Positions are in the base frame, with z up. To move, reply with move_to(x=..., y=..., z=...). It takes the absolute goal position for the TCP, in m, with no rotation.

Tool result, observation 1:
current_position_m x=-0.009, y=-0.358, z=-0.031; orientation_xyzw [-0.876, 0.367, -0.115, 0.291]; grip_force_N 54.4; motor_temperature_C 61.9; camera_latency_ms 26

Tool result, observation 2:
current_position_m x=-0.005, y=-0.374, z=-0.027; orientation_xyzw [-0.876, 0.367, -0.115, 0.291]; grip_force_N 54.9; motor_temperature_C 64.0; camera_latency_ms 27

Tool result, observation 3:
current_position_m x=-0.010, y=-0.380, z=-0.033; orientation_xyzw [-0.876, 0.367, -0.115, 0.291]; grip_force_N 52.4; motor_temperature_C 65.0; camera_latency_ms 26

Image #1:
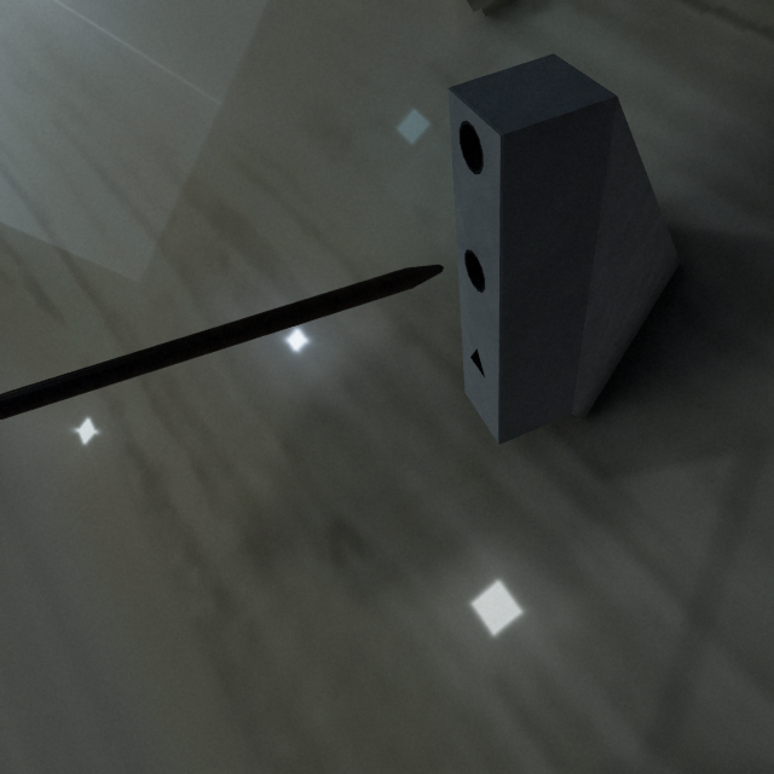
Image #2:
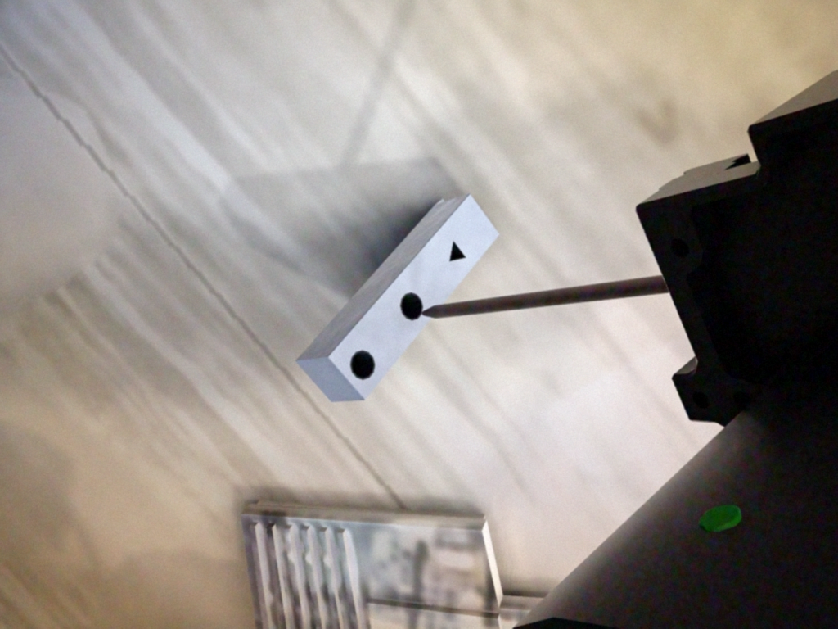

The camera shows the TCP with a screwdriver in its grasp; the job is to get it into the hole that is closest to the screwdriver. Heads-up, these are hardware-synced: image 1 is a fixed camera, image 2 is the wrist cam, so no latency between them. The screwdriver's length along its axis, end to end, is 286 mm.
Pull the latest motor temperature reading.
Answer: 65.0 C
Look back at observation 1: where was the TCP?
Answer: x=-0.009, y=-0.358, z=-0.031
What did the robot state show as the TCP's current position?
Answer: x=-0.010, y=-0.380, z=-0.033
